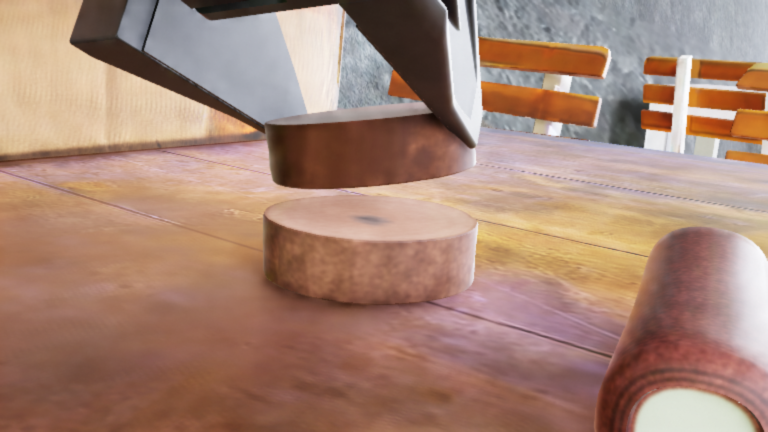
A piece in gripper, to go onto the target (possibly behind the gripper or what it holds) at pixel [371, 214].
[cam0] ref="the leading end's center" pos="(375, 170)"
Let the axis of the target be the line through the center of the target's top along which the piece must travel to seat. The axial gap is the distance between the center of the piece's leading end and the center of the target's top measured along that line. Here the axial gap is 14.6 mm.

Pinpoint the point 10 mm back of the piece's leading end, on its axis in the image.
(373, 139)
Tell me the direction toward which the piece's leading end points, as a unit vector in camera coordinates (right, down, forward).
[0.09, 0.98, 0.20]
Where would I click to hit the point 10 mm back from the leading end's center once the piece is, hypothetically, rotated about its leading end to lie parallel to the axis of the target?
(377, 139)
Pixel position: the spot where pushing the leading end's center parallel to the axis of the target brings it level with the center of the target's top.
(373, 214)
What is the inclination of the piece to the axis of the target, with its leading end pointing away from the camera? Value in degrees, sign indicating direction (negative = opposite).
-1
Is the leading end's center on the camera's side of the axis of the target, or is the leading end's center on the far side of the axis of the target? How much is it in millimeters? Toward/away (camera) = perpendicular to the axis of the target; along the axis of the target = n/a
0.7 mm to the far side
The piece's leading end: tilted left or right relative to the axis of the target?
Right
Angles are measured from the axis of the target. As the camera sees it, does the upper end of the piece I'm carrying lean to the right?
No
